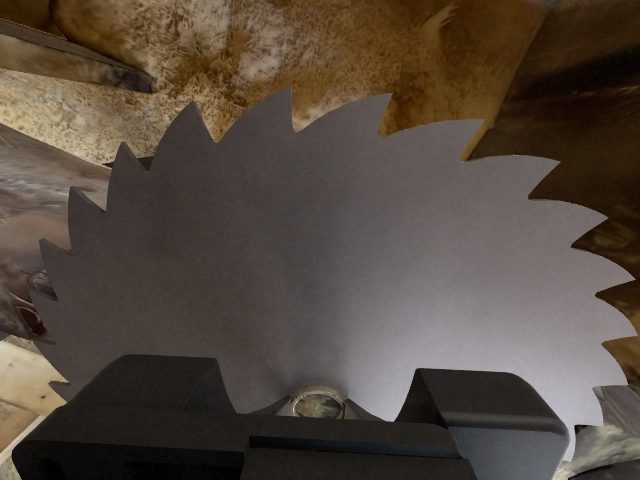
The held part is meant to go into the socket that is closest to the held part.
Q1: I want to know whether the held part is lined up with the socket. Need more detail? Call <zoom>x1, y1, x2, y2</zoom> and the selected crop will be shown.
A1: <zoom>270, 330, 380, 440</zoom>
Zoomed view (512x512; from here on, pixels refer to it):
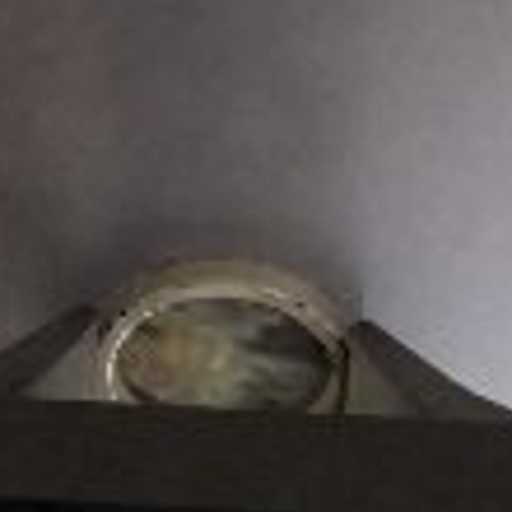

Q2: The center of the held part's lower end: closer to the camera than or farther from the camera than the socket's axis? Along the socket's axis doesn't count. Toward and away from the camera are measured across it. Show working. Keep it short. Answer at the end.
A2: Leading end at [223, 356], socket at [221, 347]
Gap along the axis ≈ 2.3 mm
Pushed straight in, it lands at [224, 337]
Its miss has a component of 10.0 px closer to the camera
Scale that way ≈ 5.7 px/mm
Offset = 10.0 / 5.7 = 1.8 mm
Answer: closer

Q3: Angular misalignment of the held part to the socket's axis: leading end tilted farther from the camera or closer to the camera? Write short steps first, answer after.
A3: Leading end at [223, 356]
10 mm back along its center line: [219, 441]
If it were straight, that would be at [219, 445]
The difference has a component of 4.0 px closer to the camera
At about 5.91 px/mm, that's 4.0 / 5.91 = 0.7 mm
Its rear end leans asin(0.7 / 10) = 4° that way, so its leading end points farther from the camera
Answer: farther
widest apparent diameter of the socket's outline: 257 px
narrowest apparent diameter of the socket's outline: 172 px
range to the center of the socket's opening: 17.2 cm
